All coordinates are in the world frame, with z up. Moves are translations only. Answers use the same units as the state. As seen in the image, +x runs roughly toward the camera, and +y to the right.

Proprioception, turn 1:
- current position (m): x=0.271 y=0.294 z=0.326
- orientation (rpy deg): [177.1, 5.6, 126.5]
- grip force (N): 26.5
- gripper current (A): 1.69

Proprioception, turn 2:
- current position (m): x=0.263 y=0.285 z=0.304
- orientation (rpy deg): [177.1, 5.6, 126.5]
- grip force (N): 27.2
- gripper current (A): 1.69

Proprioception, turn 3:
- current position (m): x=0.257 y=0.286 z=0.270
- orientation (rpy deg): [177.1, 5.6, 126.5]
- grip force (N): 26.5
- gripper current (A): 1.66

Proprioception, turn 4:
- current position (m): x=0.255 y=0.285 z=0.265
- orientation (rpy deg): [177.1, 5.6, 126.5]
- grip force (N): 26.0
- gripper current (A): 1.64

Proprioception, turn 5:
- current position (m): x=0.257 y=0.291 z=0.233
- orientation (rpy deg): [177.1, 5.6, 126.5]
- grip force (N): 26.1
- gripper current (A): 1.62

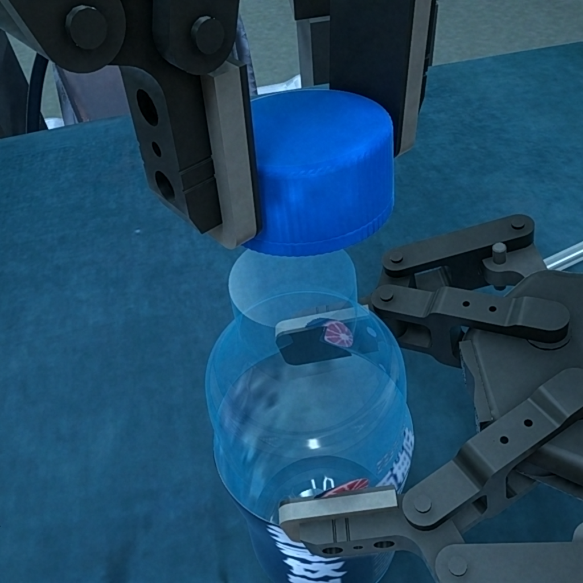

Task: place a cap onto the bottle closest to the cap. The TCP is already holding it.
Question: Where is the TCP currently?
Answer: x=0.257 y=0.291 z=0.233
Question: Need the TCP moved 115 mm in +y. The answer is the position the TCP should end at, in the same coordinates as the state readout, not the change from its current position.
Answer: x=0.257 y=0.406 z=0.233
